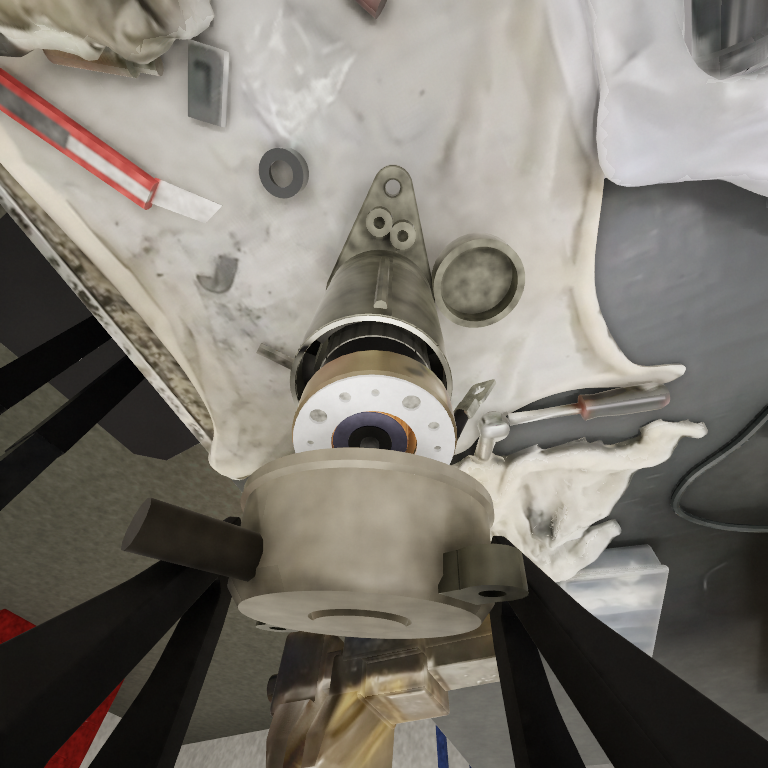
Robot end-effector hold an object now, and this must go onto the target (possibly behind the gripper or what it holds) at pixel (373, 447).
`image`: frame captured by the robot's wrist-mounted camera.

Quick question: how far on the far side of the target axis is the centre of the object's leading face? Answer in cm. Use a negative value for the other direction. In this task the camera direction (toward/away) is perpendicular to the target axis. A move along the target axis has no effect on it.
0.56
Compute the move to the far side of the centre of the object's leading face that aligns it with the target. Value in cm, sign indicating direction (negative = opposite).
-0.56
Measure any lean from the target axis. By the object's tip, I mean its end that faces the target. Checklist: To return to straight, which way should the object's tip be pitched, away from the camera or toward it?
The tip should be pitched 18° away from the camera.
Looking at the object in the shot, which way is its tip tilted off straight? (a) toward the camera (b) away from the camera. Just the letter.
a
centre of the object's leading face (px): (368, 510)
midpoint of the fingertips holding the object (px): (365, 544)
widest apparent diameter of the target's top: 163 px
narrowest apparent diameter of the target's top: 125 px
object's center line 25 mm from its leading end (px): (360, 610)
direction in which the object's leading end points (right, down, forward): [0.05, -0.77, 0.64]
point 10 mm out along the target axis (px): (371, 469)
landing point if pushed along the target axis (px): (372, 460)
